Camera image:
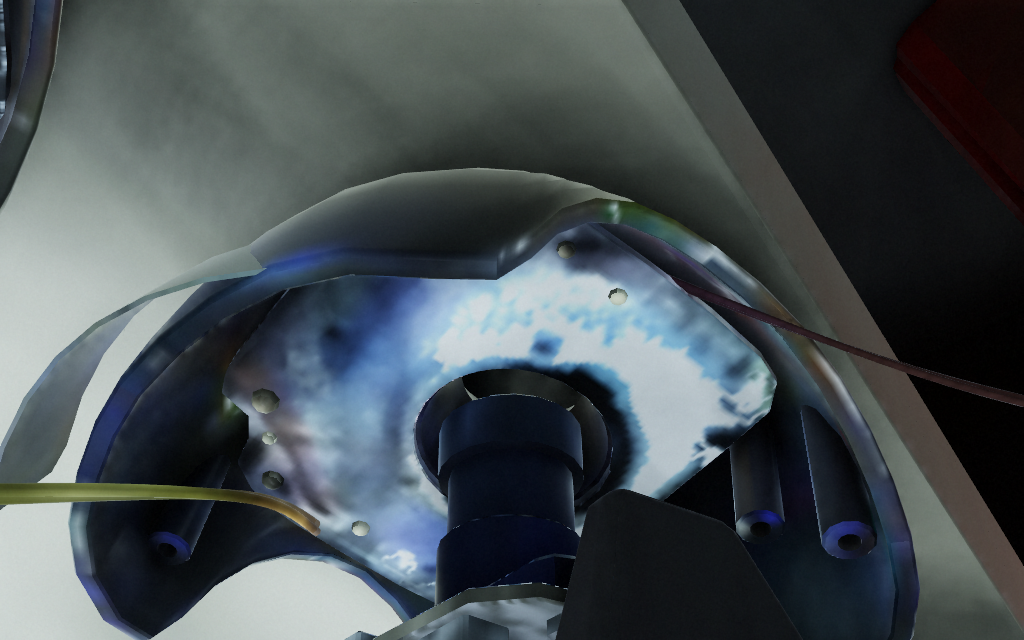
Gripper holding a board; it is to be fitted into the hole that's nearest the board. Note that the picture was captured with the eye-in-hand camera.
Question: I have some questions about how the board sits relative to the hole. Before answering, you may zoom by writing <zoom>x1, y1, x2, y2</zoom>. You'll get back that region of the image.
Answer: <zoom>310, 110, 840, 640</zoom>
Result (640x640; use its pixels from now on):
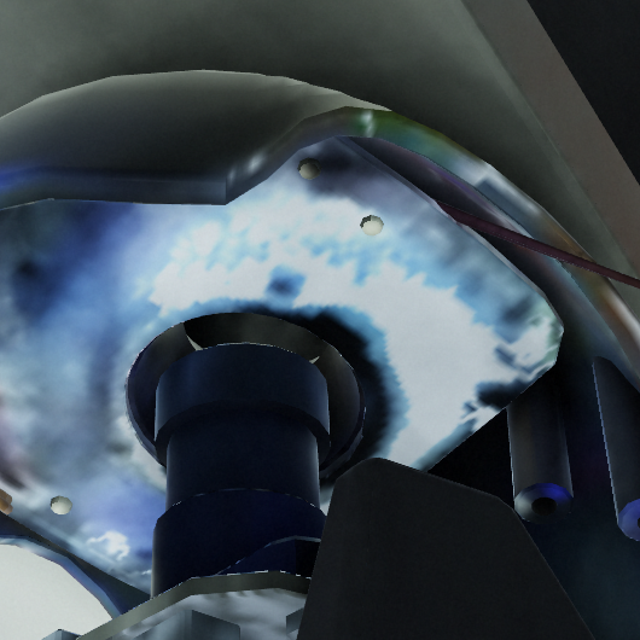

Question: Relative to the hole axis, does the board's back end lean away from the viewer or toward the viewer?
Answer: Away

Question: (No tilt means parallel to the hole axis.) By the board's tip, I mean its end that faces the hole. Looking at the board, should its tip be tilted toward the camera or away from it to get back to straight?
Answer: away

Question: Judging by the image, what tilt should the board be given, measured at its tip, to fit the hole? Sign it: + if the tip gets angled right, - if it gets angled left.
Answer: 8°

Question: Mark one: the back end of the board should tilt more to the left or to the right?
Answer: left

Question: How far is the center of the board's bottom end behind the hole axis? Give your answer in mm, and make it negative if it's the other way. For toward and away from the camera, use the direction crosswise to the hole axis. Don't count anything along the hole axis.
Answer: -6

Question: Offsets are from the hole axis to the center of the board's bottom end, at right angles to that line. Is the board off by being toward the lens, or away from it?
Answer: Toward the lens, 6 mm.
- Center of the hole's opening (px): [244, 408]
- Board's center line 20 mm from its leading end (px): [243, 584]
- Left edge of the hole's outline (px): [124, 390]
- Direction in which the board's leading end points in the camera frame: [-0.01, -0.78, 0.63]
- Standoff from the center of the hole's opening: 3 mm
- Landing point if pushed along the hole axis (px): [245, 365]
